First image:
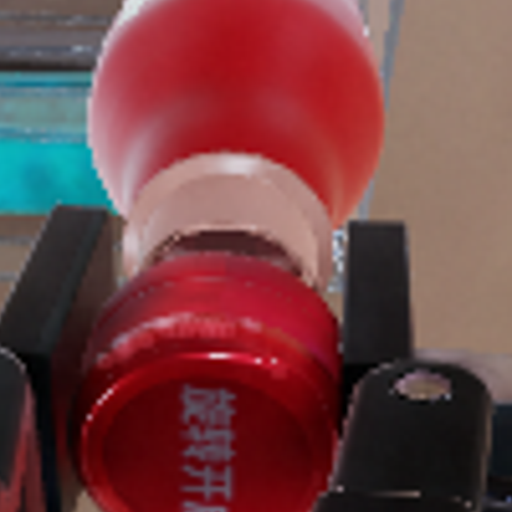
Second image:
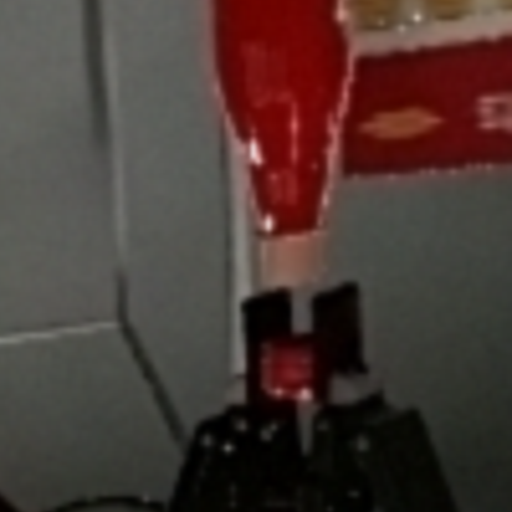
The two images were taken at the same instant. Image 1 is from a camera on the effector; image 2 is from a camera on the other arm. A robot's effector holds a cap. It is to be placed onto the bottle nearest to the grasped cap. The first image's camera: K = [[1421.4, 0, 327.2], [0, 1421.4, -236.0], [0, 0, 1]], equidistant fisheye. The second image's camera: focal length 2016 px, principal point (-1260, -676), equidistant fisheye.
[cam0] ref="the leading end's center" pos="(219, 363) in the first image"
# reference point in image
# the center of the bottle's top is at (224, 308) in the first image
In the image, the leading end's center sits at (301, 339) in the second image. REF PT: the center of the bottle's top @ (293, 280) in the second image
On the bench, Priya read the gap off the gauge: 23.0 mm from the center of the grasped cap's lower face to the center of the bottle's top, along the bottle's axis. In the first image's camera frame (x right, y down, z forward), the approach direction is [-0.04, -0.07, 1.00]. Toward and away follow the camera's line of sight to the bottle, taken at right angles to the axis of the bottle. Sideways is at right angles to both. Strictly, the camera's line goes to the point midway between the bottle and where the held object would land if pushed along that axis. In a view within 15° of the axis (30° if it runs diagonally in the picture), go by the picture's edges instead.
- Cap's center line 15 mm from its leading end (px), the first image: (210, 438)
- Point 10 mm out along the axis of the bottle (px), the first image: (222, 344)
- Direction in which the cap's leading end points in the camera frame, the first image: [-0.01, -0.12, 0.99]
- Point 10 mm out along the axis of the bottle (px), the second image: (293, 307)
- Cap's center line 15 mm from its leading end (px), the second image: (301, 380)
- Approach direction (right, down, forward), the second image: [-0.02, -0.94, 0.35]
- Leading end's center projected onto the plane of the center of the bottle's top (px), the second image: (300, 277)
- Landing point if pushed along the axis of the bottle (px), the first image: (226, 276)
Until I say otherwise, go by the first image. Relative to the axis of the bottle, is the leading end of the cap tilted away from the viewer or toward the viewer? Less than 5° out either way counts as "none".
none
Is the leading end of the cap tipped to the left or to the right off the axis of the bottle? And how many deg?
Right, 1°
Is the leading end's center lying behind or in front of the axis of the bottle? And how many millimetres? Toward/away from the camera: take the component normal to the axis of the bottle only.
In front, 4.5 mm
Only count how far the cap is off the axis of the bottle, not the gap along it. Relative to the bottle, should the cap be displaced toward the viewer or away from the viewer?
Away from the viewer
